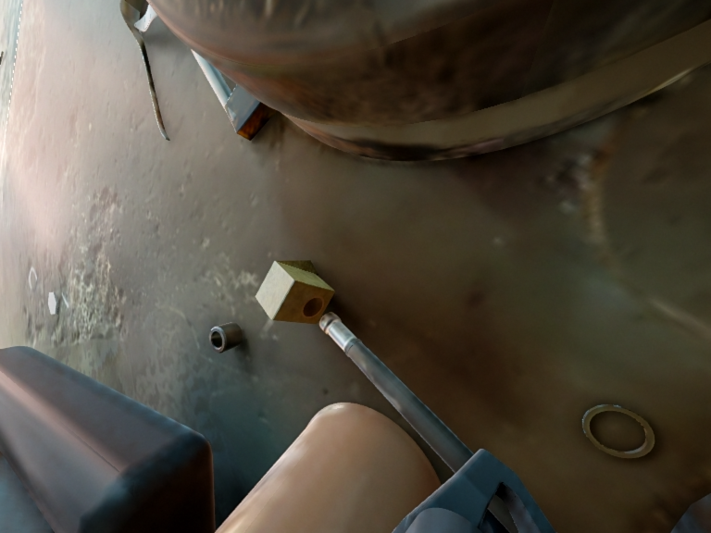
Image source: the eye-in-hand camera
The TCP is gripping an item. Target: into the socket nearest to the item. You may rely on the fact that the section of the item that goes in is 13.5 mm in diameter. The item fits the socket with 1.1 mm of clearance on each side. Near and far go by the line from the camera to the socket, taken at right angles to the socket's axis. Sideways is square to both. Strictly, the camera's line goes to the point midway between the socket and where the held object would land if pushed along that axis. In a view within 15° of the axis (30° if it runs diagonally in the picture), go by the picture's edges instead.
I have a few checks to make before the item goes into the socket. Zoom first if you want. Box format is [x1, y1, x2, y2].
[270, 270, 370, 370]
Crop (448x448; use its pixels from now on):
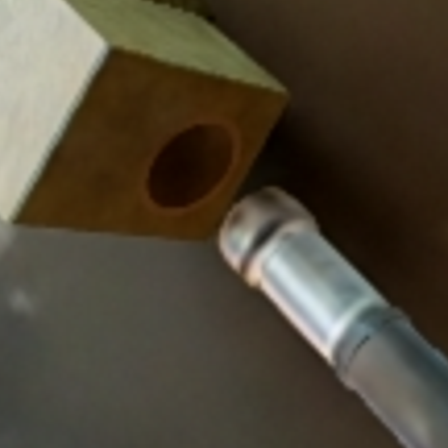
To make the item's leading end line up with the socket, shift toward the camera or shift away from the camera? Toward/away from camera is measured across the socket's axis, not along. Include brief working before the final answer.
Leading end at (250, 218), socket at (191, 166)
Gap along the axis ≈ 9.9 mm
Pushed straight in, it lands at (216, 183)
Its miss has a component of 29.9 px away from the camera
Scale that way ≈ 4.01 px/mm
Offset = 29.9 / 4.01 = 7.5 mm
Final answer: Toward
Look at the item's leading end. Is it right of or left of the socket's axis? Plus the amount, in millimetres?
0.9 mm right
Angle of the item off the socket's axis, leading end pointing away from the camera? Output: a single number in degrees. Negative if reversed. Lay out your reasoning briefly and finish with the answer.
Leading end at (250, 218)
30 mm back along its center line: (372, 345)
If it were straight, that would be at (371, 344)
The difference has a component of 1.1 px away from the camera
At about 3.41 px/mm, that's 1.1 / 3.41 = 0.3 mm
Its rear end leans asin(0.3 / 30) = 1° that way, so its leading end points toward the camera
Final answer: -1
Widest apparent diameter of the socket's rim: 104 px
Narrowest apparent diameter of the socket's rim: 66 px
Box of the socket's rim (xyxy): [146, 123, 234, 209]
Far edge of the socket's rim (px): (213, 189)
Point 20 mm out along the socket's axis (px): (263, 241)
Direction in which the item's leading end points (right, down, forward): [-0.64, -0.44, 0.63]
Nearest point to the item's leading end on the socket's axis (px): (225, 201)
